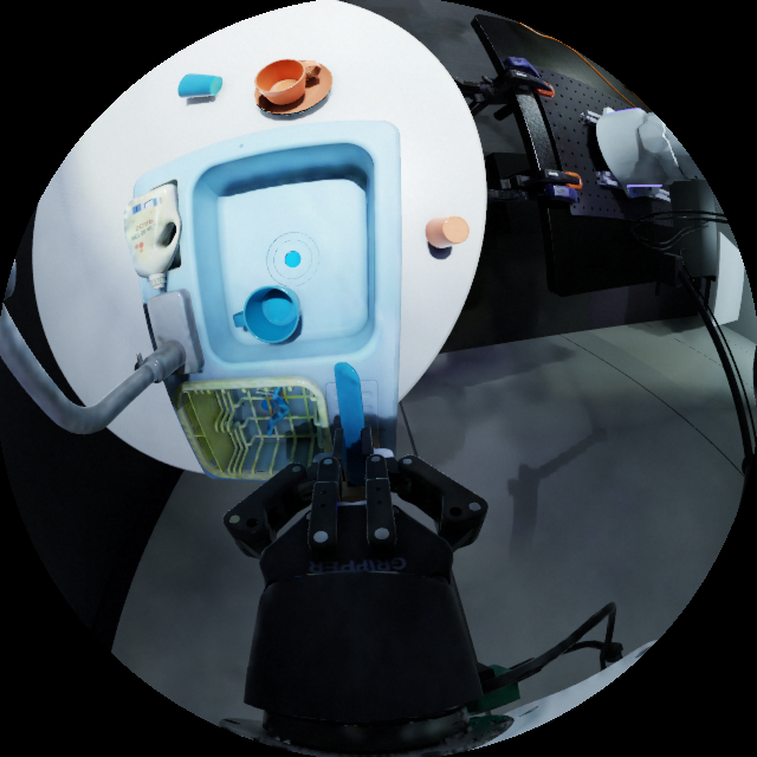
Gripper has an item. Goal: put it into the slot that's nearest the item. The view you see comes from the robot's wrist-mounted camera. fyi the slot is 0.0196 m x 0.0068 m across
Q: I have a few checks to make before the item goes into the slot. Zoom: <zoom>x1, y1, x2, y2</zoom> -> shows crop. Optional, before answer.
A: <zoom>280, 430, 400, 550</zoom>
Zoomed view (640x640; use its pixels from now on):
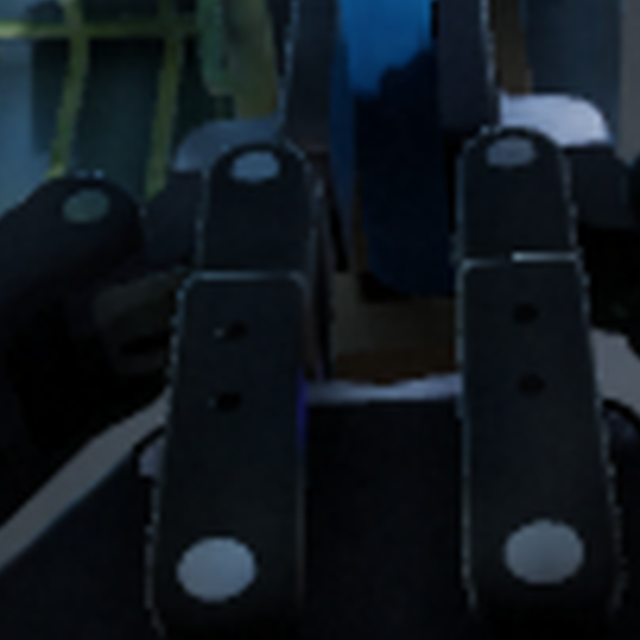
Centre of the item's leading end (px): (419, 290)
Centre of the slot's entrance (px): (418, 283)
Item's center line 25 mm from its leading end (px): (402, 162)
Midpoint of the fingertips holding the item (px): (394, 42)
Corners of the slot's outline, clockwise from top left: (356, 271), (478, 262), (480, 294), (356, 303)
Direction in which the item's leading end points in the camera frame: [0.06, 0.95, 0.30]
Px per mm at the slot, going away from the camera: 4.7
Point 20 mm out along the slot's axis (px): (404, 198)
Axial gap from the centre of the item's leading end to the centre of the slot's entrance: 2.8 mm
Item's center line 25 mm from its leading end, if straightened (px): (402, 181)
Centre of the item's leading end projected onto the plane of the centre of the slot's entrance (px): (421, 301)
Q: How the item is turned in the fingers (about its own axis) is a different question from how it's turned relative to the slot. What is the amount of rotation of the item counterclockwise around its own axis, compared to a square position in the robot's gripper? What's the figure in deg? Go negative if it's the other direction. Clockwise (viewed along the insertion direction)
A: -17
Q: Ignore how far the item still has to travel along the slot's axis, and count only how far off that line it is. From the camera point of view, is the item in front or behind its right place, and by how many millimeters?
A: In front, 4.0 mm
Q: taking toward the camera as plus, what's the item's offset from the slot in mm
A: +4.0 mm
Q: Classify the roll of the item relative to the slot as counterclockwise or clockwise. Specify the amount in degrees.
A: Clockwise, 17°
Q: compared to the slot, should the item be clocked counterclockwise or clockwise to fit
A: counterclockwise
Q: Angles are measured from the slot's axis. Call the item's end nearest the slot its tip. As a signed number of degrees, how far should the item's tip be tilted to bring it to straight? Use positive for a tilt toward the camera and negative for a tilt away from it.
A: -9°
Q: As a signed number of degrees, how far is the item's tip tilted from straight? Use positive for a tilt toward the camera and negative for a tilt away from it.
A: +9°
